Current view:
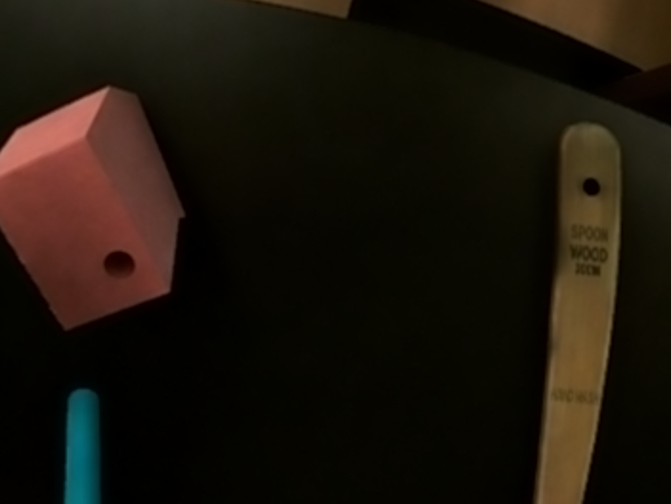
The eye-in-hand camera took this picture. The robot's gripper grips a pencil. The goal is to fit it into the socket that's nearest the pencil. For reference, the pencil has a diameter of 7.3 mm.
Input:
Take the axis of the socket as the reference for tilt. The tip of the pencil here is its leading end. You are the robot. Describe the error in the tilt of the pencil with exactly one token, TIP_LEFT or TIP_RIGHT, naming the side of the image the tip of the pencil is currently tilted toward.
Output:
TIP_LEFT
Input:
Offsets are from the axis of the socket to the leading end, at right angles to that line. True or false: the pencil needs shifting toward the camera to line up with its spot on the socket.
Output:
True
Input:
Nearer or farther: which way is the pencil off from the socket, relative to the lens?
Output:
Farther
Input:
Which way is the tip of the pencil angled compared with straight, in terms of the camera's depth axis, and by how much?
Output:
Toward the camera, 5.0°
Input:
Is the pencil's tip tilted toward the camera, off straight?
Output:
Yes.
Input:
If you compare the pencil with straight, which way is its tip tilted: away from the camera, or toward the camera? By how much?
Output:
Toward the camera, 5.0 degrees
